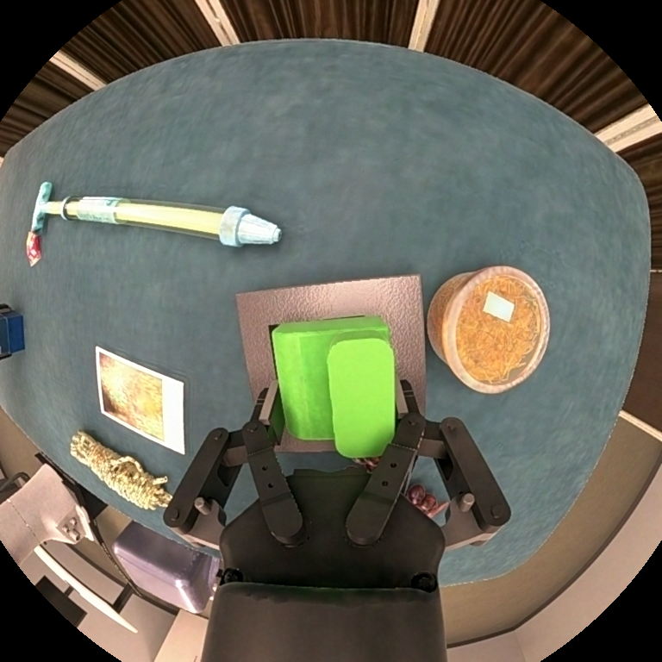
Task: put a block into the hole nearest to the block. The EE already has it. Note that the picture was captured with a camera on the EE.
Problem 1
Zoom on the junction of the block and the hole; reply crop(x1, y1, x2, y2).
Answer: crop(220, 200, 470, 450)
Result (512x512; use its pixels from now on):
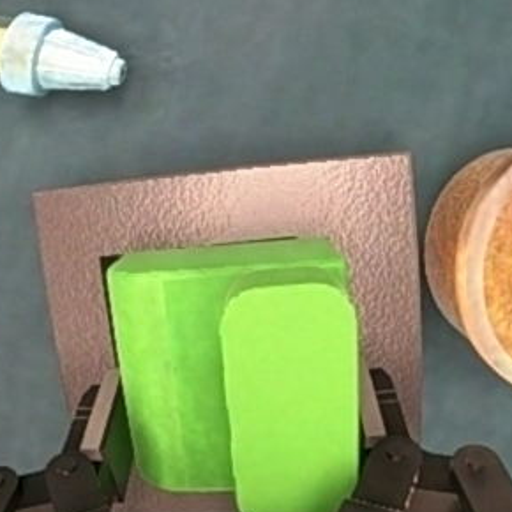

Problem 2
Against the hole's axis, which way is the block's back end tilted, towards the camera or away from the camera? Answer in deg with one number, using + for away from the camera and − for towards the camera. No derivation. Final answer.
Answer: 2

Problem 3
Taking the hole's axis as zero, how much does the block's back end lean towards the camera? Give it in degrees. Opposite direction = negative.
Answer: -2

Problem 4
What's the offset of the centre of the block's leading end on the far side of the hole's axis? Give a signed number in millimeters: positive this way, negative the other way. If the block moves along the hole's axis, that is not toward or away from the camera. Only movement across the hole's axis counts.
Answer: -5

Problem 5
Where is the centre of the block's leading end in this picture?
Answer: (235, 342)

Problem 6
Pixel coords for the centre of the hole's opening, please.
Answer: (207, 343)

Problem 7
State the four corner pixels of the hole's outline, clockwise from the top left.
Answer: (98, 256), (297, 236), (312, 424), (128, 436)

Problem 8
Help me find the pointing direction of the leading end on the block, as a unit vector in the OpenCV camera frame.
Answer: [0.06, -0.19, 0.98]

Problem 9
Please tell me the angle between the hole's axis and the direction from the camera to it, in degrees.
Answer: 18°

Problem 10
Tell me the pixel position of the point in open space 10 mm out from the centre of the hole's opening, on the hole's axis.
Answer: (204, 353)

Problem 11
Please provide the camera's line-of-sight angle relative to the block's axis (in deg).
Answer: 19°

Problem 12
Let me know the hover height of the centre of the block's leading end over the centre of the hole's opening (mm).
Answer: 5 mm

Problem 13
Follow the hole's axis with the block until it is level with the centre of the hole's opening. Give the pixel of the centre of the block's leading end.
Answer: (236, 337)

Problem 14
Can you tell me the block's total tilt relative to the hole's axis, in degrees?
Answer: 2°

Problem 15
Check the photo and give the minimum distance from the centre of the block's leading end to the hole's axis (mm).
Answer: 10 mm
